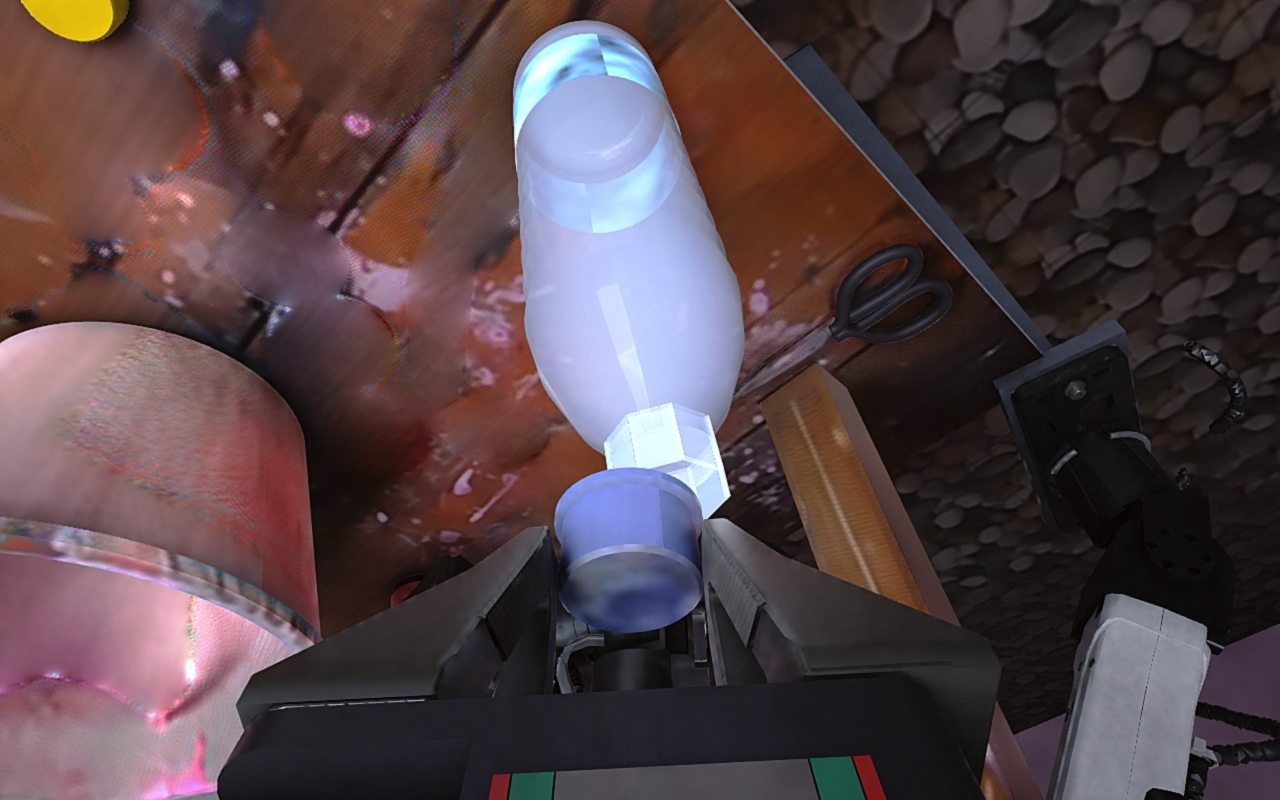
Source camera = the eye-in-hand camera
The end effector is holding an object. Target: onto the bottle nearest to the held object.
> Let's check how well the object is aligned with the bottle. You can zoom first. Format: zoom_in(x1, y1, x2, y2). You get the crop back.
zoom_in(490, 380, 820, 710)
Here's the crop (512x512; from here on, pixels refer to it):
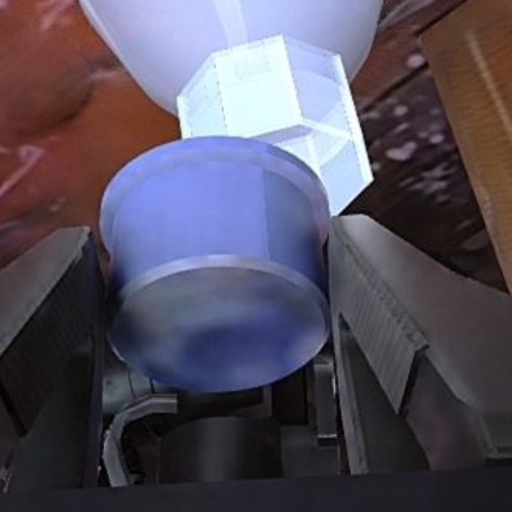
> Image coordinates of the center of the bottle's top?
(282, 180)
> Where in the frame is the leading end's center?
(215, 215)
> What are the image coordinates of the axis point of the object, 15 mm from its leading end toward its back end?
(217, 301)
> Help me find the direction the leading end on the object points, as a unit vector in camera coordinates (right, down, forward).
[-0.03, -0.65, 0.76]
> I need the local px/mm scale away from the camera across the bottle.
4.2
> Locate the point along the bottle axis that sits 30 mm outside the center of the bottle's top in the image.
(321, 366)
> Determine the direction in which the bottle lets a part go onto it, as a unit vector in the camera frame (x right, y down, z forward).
[-0.14, -0.70, 0.70]
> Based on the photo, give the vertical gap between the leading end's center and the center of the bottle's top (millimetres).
2.8
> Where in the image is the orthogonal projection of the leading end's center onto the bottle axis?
(285, 196)
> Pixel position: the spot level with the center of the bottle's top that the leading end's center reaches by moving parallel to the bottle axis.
(212, 199)
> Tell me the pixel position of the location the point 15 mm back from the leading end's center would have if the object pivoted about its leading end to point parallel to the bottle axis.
(229, 304)
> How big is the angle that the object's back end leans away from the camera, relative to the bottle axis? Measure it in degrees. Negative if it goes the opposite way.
-5
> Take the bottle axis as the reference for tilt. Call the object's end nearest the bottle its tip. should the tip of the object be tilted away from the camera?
no
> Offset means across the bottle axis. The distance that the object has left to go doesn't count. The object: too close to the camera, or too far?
Too far
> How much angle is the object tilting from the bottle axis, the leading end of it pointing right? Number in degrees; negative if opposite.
5
